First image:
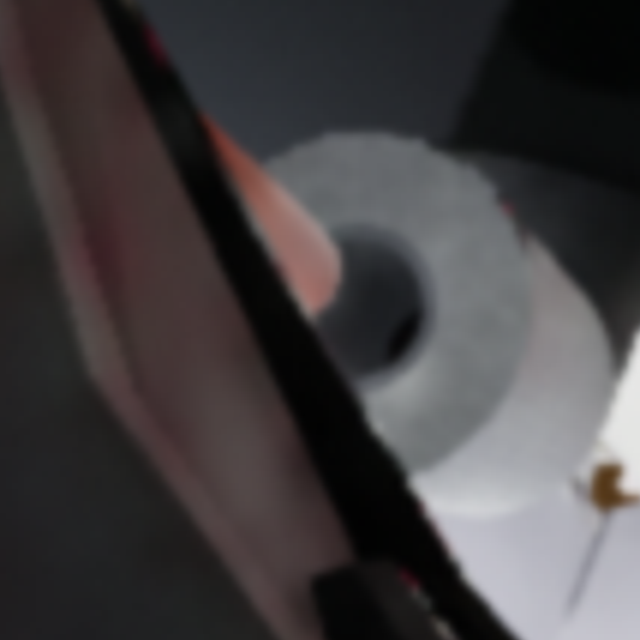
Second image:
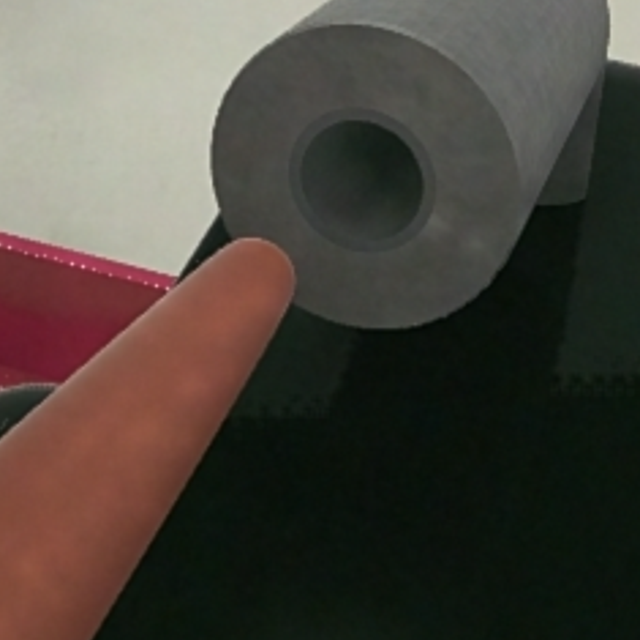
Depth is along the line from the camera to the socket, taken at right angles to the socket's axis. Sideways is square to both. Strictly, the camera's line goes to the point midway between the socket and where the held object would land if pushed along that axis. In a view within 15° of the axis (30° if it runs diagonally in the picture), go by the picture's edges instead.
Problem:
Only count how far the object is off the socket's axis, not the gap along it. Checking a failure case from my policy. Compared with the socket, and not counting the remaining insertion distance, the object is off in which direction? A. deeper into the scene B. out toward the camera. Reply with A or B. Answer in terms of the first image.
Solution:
B
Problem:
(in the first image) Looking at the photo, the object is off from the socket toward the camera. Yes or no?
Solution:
Yes
